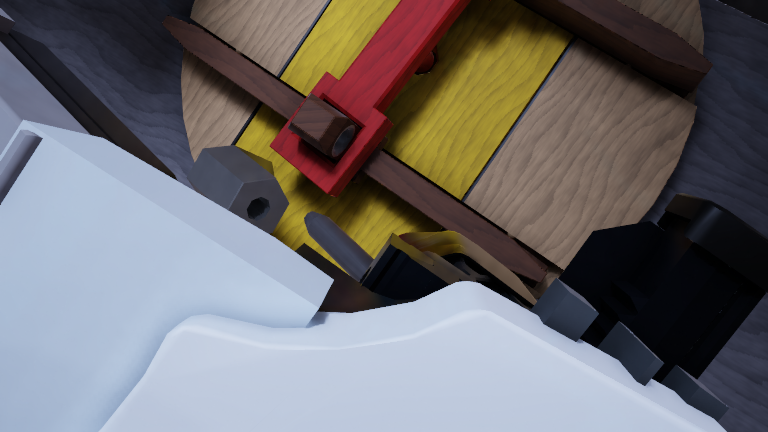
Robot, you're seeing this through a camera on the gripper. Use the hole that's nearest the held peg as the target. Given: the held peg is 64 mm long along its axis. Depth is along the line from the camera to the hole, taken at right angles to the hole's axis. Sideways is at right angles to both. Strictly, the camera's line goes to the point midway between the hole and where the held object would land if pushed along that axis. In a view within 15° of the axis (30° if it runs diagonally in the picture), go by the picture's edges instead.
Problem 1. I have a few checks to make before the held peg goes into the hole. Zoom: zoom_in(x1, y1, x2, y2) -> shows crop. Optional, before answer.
zoom_in(220, 100, 400, 280)
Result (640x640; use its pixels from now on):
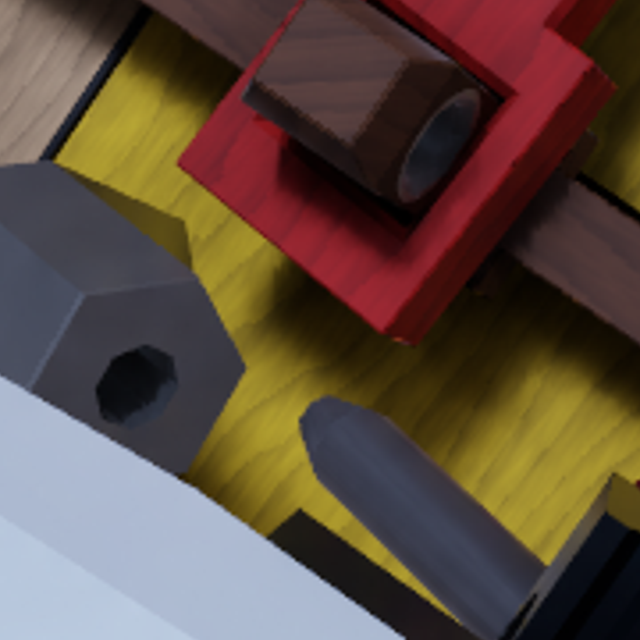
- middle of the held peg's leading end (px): (318, 415)
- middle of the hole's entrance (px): (137, 387)
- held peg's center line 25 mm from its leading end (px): (497, 587)
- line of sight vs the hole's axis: 38°
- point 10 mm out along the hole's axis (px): (191, 434)
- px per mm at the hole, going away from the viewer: 9.0
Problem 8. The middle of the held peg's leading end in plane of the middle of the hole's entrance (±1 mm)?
no
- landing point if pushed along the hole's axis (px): (173, 298)
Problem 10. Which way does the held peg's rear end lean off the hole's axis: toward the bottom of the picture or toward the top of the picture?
down
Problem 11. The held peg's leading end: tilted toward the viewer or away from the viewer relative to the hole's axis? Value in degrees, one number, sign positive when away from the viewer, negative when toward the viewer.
-7
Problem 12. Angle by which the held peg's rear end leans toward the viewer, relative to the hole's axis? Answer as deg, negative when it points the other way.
-7
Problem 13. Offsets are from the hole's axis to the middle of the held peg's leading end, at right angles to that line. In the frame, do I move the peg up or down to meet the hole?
down
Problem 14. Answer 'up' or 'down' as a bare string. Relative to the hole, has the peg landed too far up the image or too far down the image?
up
